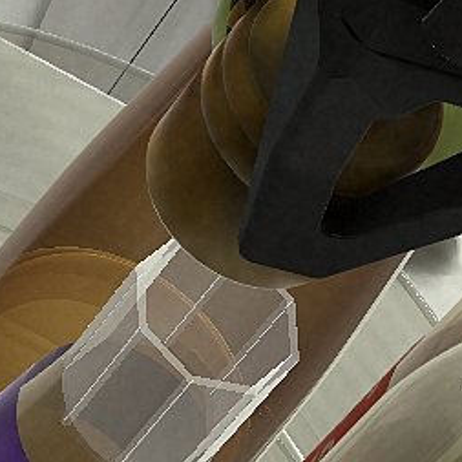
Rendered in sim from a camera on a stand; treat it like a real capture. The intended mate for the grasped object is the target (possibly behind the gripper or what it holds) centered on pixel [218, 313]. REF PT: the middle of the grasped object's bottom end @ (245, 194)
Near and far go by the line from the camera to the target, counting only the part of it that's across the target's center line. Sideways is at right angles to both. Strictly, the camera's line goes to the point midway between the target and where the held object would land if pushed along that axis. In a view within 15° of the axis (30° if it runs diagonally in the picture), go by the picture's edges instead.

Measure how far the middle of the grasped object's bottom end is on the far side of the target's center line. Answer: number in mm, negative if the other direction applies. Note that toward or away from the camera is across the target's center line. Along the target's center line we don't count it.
14.9
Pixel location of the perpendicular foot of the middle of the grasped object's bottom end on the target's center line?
(240, 287)
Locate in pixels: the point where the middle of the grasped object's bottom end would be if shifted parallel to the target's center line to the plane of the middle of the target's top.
(223, 221)
